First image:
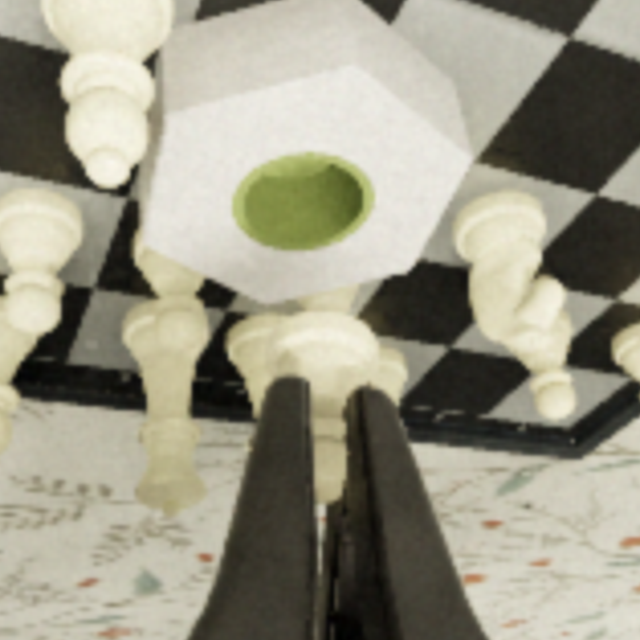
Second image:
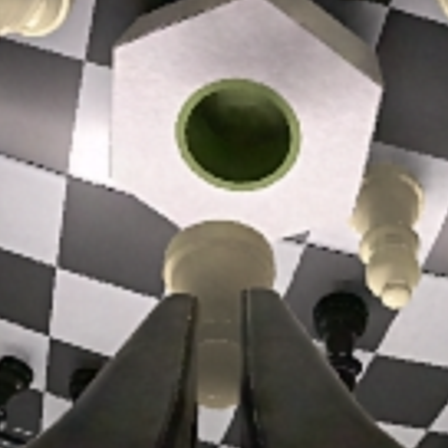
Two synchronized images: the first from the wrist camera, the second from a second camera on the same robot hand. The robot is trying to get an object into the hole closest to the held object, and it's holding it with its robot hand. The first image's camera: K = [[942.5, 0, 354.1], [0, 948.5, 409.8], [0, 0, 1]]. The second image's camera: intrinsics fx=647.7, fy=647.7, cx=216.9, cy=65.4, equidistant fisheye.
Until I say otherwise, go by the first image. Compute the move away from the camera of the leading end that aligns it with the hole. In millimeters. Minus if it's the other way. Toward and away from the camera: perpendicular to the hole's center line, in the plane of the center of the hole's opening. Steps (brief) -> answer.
The first image: leading end at (322, 347), hole at (303, 204)
The second image: leading end at (219, 258), hole at (237, 137)
Let g be the gap along the axis, d the offset away from the first image's camera, and s the offset to the right in the first image
s ≈ 0.0 mm
In the first image it looks 18.9 mm out along the axis: 0.75 g + 0.66 d = 18.9
In the second image it looks 17.0 mm out along the axis: 0.47 g - 0.79 d + 0.4 s = 17.0
Solving: g = 29.0 mm, d = -4.3 mm
=> 4.3
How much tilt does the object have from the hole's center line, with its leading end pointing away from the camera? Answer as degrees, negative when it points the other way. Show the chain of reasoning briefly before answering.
If it were straight, the object would be seen about 57° from end-on
It's seen about 49° from end-on
Its tail end leans 57 - 49 = 8° closer to the camera, so its leading end points farther from the camera
=> 8
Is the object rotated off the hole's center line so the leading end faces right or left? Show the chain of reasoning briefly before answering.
Leading end at (322, 347)
20 mm back along its center line: (321, 470)
If it were straight, that would be at (339, 480)
The difference has a component of 16.9 px left
At about 8.04 px/mm, that's 16.9 / 8.04 = 2.1 mm
Its tail end leans asin(2.1 / 20) = 6° that way, so its leading end points right
=> Right
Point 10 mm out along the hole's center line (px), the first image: (310, 256)
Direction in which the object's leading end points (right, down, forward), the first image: [-0.01, -0.80, 0.60]
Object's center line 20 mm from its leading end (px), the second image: (218, 376)
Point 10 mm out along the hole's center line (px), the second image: (230, 165)
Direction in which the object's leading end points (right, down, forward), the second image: [0.01, -0.46, 0.89]
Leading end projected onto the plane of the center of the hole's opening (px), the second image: (243, 158)
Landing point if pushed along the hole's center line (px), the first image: (301, 185)
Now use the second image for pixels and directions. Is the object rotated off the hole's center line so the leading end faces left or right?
Left
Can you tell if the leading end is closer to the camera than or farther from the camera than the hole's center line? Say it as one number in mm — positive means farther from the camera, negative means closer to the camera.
3.8
